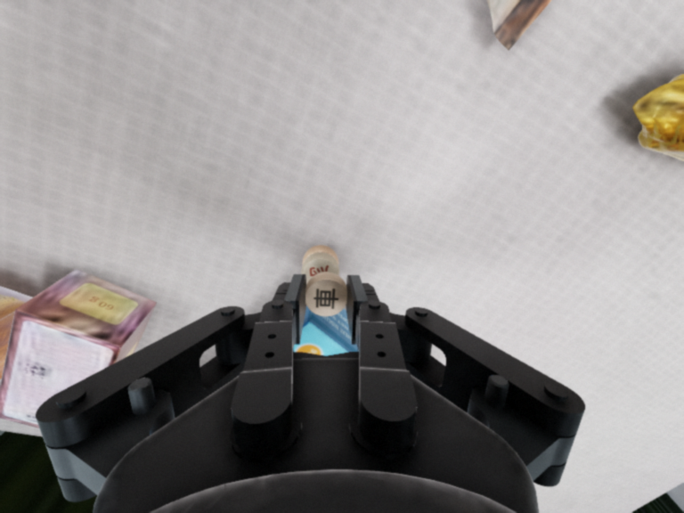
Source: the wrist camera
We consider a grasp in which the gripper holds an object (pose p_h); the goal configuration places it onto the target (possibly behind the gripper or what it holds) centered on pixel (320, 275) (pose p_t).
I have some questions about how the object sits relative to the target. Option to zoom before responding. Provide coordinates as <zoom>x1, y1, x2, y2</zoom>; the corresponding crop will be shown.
<zoom>280, 230, 380, 330</zoom>
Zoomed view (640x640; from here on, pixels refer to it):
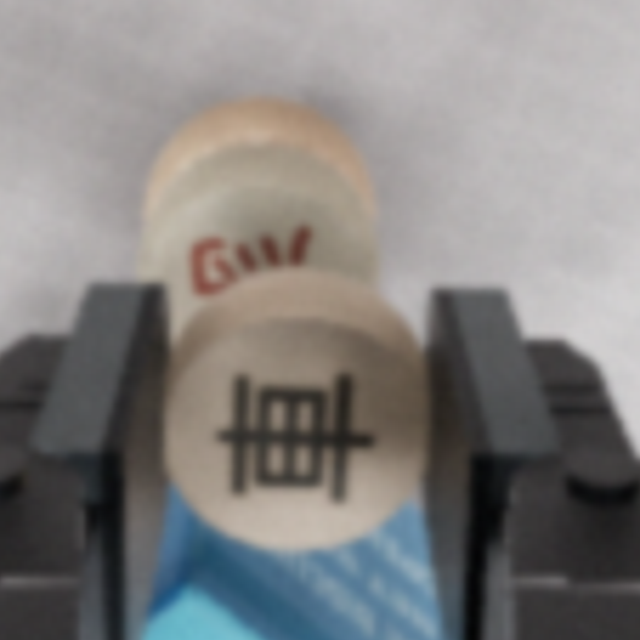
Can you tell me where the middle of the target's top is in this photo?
(259, 291)
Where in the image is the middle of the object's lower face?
(297, 382)
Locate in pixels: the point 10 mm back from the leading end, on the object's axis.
(296, 435)
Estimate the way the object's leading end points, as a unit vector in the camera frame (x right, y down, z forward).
[-0.04, -0.35, 0.93]
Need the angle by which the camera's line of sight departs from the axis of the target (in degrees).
30.2°
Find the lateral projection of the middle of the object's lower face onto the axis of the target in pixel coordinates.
(257, 380)
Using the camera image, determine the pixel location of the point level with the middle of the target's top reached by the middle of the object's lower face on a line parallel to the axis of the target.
(296, 293)
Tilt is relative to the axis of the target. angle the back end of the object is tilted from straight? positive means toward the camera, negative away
+5.5°
